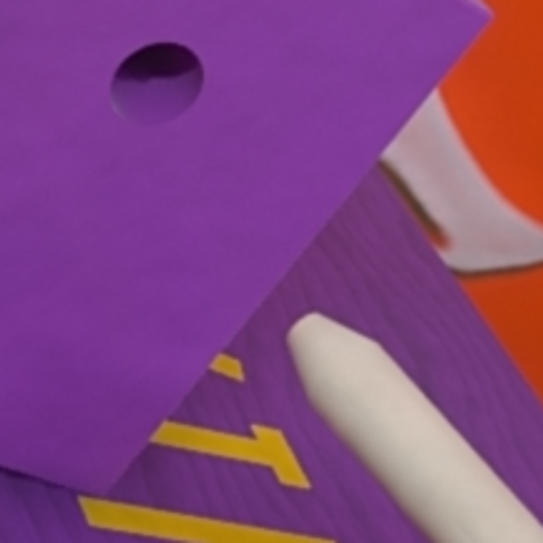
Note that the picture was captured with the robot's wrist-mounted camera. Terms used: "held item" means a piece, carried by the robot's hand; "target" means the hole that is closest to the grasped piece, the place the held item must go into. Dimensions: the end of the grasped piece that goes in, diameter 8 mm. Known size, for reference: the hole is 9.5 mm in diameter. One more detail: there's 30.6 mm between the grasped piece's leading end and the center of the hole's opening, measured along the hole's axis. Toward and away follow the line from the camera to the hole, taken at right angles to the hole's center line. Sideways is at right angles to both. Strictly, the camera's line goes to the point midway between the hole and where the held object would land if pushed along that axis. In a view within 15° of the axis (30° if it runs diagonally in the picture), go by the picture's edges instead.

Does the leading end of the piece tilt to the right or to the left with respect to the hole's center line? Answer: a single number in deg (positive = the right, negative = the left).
-10
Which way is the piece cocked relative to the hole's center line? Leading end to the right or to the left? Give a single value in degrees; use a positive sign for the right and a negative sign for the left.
-10
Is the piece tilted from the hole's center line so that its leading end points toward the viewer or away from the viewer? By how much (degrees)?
toward, 23 degrees
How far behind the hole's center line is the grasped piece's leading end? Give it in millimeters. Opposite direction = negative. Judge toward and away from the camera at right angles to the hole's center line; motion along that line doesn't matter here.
+7
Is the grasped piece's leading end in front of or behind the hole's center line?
behind
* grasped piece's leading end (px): [301, 326]
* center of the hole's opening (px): [157, 84]
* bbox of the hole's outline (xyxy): [109, 42, 203, 125]
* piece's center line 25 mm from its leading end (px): [484, 533]
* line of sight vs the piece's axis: 69 degrees
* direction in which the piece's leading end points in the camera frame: [-0.63, -0.70, 0.34]
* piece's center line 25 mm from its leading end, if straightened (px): [414, 517]
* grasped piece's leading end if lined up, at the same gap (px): [269, 275]
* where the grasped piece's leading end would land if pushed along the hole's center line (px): [188, 135]
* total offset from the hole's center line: 7 mm
